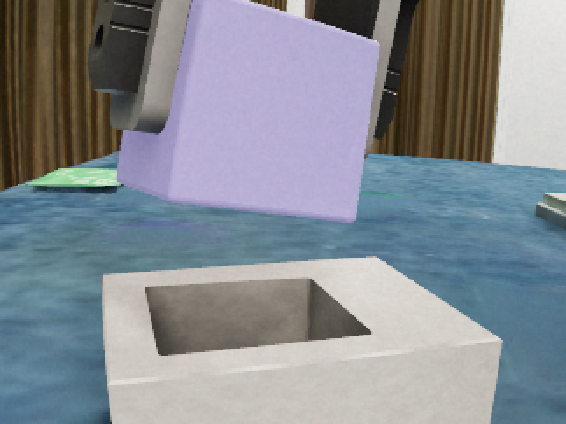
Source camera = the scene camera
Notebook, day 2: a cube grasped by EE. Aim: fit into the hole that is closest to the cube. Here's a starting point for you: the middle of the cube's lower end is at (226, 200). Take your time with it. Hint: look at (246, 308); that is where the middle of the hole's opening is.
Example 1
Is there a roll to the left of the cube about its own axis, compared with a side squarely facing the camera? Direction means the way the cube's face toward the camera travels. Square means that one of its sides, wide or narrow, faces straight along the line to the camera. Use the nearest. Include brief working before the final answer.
Across its lower end, its midline runs from (136, 191) to (306, 210)
Square to the camera, that would run from (133, 187) to (320, 215)
So it's rolled about 26° to the right
Answer: No
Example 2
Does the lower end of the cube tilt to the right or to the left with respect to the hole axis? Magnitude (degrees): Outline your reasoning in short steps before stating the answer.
Lower end at (226, 200)
30 mm back along its center line: (252, 52)
If it were straight, that would be at (229, 48)
The difference has a component of 22.9 px to the right
At about 5.15 px/mm, that's 22.9 / 5.15 = 4.4 mm
Its rear end leans asin(4.4 / 30) = 8° that way, so its lower end points to the left
Answer: 8 degrees left
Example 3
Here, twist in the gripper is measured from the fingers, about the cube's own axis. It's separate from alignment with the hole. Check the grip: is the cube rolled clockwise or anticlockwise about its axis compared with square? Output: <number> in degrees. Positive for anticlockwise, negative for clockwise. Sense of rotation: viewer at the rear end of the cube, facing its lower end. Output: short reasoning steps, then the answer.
Across its lower end, its midline runs from (136, 191) to (306, 210)
Square in the fingers, that would run from (135, 191) to (307, 210)
So it's rolled about 1° anticlockwise
Answer: 1
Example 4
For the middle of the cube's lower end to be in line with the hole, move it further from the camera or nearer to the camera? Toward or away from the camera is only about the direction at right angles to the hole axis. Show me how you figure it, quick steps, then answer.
Lower end at (226, 200), hole at (246, 308)
Gap along the axis ≈ 25.7 mm
Pushed straight in, it lands at (227, 322)
Its miss has a component of 13.4 px nearer to the camera
Scale that way ≈ 1.64 px/mm
Offset = 13.4 / 1.64 = 8.2 mm
Answer: Further
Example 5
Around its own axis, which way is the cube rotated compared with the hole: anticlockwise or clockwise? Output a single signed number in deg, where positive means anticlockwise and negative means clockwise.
14
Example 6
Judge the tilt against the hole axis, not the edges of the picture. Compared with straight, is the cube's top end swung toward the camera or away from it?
The top end is swung away from the camera.
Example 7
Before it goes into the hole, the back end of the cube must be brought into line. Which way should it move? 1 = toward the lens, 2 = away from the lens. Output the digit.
1
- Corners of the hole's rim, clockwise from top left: (141, 287), (309, 275), (374, 334), (158, 356)
